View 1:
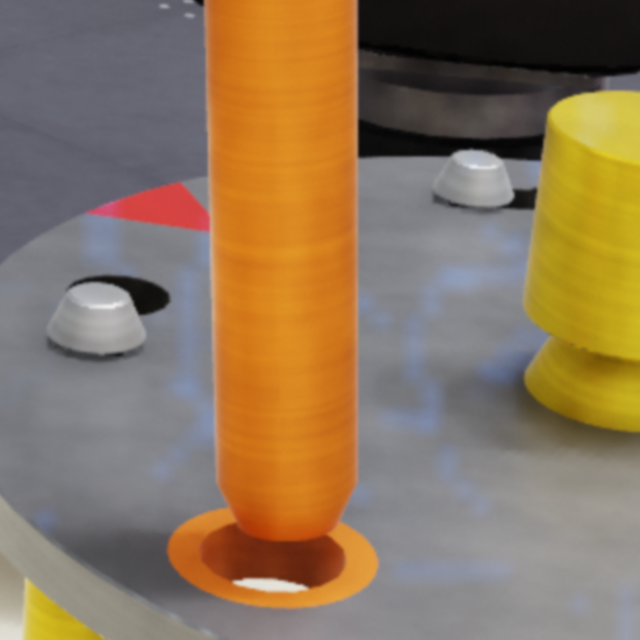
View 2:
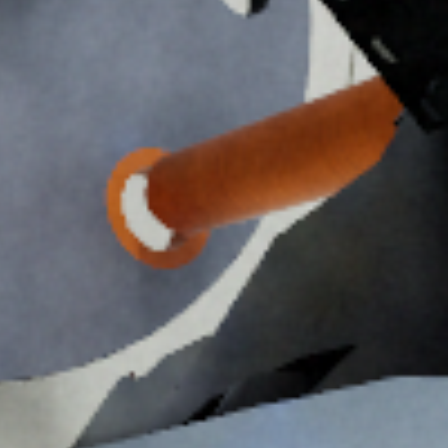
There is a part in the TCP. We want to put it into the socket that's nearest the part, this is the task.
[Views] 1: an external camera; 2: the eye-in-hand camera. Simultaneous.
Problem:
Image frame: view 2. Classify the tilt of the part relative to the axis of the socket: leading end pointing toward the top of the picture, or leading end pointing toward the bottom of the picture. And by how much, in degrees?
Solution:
Up, 2°

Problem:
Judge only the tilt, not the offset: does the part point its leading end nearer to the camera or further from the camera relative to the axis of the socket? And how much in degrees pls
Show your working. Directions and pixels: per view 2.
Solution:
Leading end at (171, 196)
50 mm back along its center line: (361, 135)
If it were straight, that would be at (398, 108)
The difference has a component of 42.0 px nearer to the camera
At about 6.02 px/mm, that's 42.0 / 6.02 = 7.0 mm
Its back end leans asin(7.0 / 50) = 8° that way, so its leading end points further from the camera
Answer: Further, 8°

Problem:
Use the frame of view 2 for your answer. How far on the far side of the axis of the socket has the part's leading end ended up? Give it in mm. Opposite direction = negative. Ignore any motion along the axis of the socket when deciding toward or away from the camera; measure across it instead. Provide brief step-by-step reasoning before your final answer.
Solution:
View 2: leading end at (171, 196), socket at (159, 208)
View 1: leading end at (288, 522), socket at (273, 555)
Let g be the gap along the axis, d the offset away from view 2's camera, and s the offset downward in view 2
s ≈ -0.9 mm
In view 2 it looks 2.2 mm out along the axis: 0.58 g + 0.81 d = 2.2
In view 1 it looks 2.9 mm out along the axis: 0.88 g - 0.41 d - 0.26 s = 2.9
Solving: g = 3.2 mm, d = 0.4 mm
Answer: 0.4
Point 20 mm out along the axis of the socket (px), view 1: (293, 343)
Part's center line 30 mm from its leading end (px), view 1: (283, 179)
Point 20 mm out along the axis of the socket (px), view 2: (238, 177)
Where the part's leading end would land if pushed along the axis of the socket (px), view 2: (159, 201)
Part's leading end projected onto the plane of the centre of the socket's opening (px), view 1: (284, 555)
